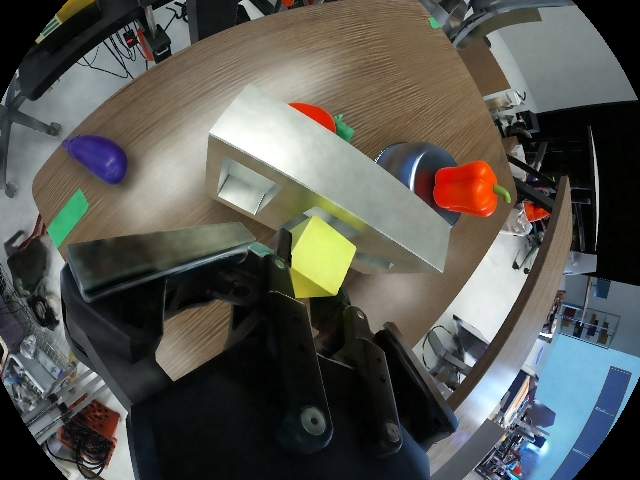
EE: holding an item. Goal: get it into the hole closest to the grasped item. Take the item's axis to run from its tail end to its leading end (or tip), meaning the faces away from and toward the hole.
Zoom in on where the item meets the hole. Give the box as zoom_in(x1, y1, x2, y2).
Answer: zoom_in(250, 160, 410, 320)
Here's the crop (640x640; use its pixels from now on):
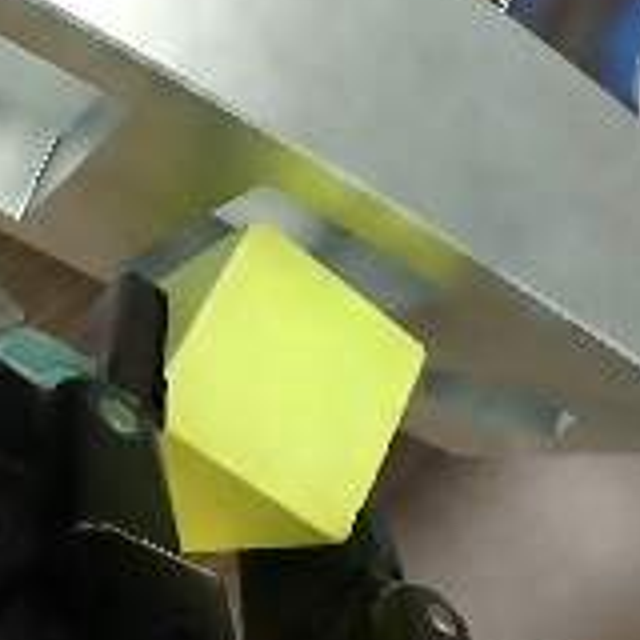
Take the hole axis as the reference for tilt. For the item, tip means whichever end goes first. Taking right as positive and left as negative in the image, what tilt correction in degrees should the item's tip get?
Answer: -6°
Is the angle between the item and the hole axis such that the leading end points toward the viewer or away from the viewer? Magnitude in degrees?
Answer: 11° away
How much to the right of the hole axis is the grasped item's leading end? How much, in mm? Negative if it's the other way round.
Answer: 0
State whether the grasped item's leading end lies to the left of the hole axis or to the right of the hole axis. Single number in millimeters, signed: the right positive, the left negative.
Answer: 0
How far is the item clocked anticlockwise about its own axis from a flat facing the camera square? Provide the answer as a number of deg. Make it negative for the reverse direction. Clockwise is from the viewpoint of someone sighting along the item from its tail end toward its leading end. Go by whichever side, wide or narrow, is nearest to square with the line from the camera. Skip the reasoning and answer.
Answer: -18
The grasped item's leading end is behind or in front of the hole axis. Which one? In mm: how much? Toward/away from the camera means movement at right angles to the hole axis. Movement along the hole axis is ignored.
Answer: 2 mm behind
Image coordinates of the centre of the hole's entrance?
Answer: (260, 279)
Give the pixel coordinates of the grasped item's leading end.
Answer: (236, 334)
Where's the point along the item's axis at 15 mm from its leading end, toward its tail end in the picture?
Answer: (192, 416)
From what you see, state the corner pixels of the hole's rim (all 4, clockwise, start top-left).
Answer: (112, 267), (264, 182), (459, 296), (258, 341)
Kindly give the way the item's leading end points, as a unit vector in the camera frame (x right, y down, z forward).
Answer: [0.40, -0.79, 0.47]
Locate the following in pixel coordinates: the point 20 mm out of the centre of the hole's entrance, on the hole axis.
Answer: (214, 400)
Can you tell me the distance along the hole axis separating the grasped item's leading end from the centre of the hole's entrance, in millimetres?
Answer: 9
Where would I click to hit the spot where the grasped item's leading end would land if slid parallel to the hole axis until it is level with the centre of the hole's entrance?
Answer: (256, 282)
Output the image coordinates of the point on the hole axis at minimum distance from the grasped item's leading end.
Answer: (240, 332)
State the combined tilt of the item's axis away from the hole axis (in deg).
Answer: 13
